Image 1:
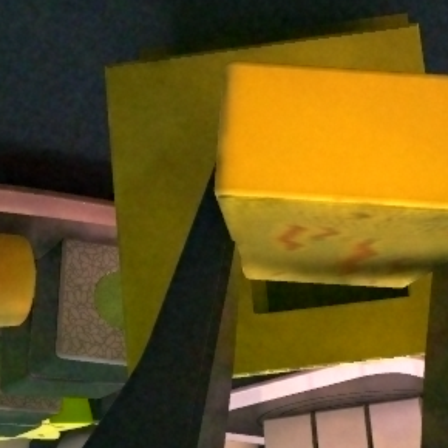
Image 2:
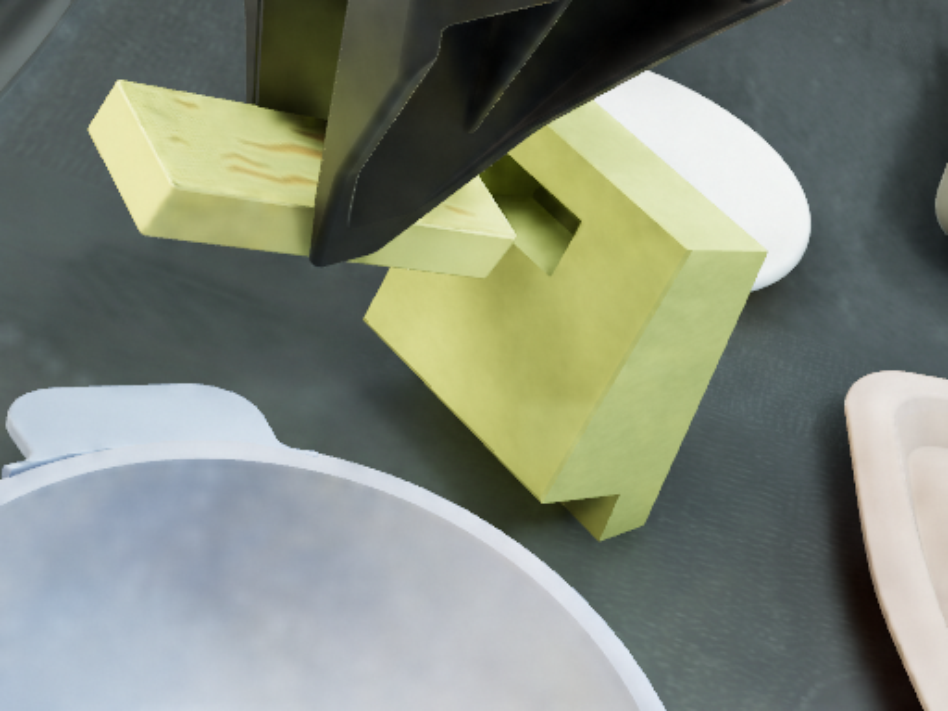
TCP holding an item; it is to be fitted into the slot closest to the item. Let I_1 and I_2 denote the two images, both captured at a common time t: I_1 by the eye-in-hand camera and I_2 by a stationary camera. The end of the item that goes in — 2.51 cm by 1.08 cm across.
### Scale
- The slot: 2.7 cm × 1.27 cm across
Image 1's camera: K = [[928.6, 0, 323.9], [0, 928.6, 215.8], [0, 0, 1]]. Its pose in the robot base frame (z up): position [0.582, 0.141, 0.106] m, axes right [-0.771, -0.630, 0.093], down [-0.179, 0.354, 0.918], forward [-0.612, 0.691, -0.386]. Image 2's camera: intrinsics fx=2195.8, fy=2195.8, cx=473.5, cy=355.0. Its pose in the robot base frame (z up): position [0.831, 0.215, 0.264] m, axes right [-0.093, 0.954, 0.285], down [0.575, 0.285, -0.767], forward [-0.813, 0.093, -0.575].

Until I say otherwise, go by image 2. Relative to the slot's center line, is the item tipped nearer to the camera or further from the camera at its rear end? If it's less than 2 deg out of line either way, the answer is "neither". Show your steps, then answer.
If it were straight, the item would be seen about 41° from end-on
It's seen about 47° from end-on
Its rear end leans 47 - 41 = 6° further from the camera, so its leading end points nearer to the camera
Answer: Further
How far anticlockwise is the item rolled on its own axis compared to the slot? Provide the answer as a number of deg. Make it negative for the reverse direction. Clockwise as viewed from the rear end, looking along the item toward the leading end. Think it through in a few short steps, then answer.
Across its leading end, its midline runs from (456, 232) to (488, 189)
Matched to the slot, that would run from (459, 235) to (486, 186)
So it's rolled about 10° clockwise
Answer: -10
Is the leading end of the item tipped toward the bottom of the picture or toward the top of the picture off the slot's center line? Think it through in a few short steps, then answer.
Leading end at (472, 211)
50 mm back along its center line: (256, 176)
If it were straight, that would be at (272, 204)
The difference has a component of 27.9 px toward the top of the picture
At about 6.06 px/mm, that's 27.9 / 6.06 = 4.6 mm
Its rear end leans asin(4.6 / 50) = 5° that way, so its leading end points toward the bottom of the picture
Answer: Down
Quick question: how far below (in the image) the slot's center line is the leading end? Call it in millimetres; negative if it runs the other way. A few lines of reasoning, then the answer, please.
Leading end at (472, 211), slot at (520, 207)
Gap along the axis ≈ 11.7 mm
Pushed straight in, it lands at (514, 212)
Its miss has a component of 5.2 px toward the bottom of the picture
Scale that way ≈ 5.4 px/mm
Offset = 5.2 / 5.4 = 1.0 mm
Answer: 1.0
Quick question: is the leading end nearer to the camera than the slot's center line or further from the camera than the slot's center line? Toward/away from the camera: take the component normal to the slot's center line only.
Further
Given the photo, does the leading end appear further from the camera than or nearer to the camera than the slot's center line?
Further
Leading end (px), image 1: (326, 249)
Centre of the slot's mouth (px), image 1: (328, 268)
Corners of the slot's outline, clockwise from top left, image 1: (246, 241), (402, 222), (412, 296), (253, 314)
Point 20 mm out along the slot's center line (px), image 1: (318, 253)
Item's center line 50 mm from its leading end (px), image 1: (353, 194)
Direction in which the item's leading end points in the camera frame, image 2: [0.72, 0.07, 0.69]
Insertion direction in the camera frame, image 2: [0.66, -0.03, 0.75]
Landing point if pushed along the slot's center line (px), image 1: (331, 258)
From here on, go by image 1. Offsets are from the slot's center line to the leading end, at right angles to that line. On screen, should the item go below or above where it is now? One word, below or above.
below
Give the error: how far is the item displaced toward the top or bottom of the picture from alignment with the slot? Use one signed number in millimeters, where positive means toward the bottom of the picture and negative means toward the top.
-1.7 mm
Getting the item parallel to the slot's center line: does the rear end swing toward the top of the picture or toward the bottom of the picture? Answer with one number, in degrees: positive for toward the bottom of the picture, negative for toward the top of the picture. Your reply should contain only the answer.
-1
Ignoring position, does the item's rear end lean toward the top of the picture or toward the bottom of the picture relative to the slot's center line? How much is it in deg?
Down, 1 deg
